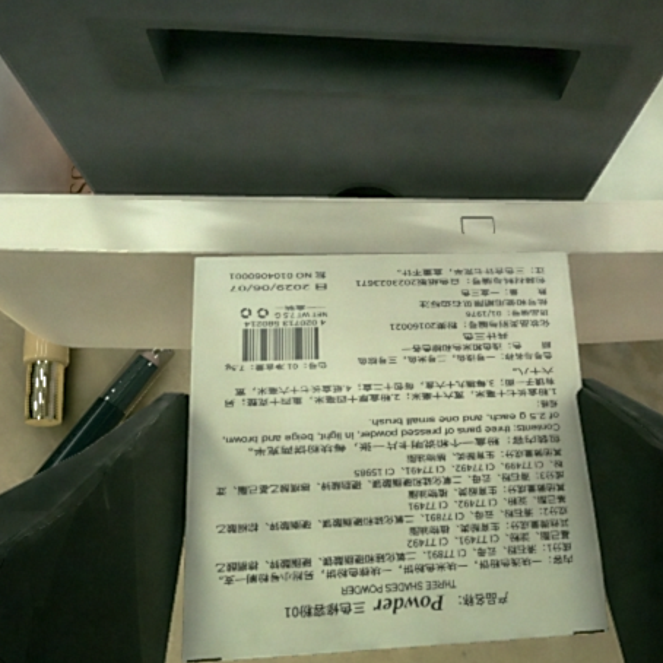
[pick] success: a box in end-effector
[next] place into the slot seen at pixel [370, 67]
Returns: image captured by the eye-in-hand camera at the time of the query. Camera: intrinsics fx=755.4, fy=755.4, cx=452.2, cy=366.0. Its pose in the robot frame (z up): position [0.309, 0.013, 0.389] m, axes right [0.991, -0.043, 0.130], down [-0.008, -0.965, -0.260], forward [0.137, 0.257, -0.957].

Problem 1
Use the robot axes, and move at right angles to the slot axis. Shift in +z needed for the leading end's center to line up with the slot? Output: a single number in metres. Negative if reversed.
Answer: +0.0286
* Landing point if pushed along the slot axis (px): (382, 148)
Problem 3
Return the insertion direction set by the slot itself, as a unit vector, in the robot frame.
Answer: [0.00, 1.00, 0.00]
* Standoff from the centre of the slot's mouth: 0.0288 m
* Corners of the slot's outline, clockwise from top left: (144, 27), (582, 49), (559, 100), (165, 84)
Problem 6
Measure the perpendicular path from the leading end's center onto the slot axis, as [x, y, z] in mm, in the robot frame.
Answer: [-3.5, 0.0, 28.6]
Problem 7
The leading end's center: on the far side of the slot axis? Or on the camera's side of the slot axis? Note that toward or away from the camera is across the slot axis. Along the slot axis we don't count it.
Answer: Far side
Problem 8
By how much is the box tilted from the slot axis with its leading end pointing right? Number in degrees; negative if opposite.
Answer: -1.0
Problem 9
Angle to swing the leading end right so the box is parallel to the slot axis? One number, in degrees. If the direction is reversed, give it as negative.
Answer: +1.0
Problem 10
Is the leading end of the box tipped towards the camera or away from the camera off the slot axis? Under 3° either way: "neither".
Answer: neither
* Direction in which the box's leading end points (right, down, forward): [-0.06, -0.96, 0.27]
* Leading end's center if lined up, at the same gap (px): (373, 205)
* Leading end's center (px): (385, 267)
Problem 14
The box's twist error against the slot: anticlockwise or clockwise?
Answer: The twist error is anticlockwise.
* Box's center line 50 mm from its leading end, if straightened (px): (390, 500)
